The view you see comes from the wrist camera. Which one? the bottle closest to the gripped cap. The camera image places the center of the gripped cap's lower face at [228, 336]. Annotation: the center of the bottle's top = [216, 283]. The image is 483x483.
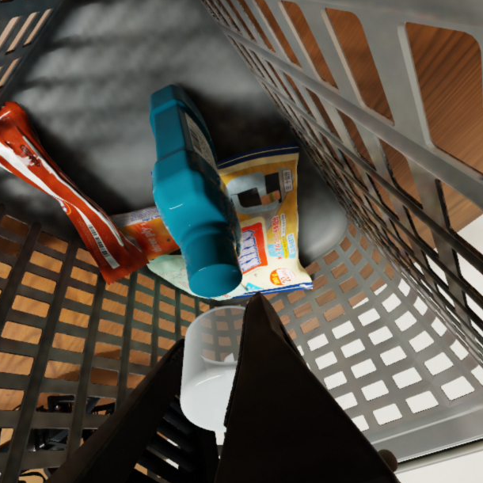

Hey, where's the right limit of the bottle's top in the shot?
[243, 277]
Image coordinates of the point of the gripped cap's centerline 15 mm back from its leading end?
[231, 371]
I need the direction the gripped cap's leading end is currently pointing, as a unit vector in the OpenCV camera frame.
[-0.08, -0.51, 0.86]
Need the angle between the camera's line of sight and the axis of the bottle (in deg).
55 deg
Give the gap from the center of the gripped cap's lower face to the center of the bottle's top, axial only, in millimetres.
29.7 mm
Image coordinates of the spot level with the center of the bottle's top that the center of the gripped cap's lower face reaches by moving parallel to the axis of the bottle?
[215, 276]
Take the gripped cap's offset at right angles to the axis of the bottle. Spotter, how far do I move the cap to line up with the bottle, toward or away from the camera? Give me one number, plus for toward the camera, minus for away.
-5.8 mm
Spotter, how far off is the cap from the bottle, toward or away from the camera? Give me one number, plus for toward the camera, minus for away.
+5.8 mm
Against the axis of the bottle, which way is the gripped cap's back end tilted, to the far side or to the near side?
near side
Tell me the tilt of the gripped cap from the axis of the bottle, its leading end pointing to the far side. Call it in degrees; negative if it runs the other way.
+17
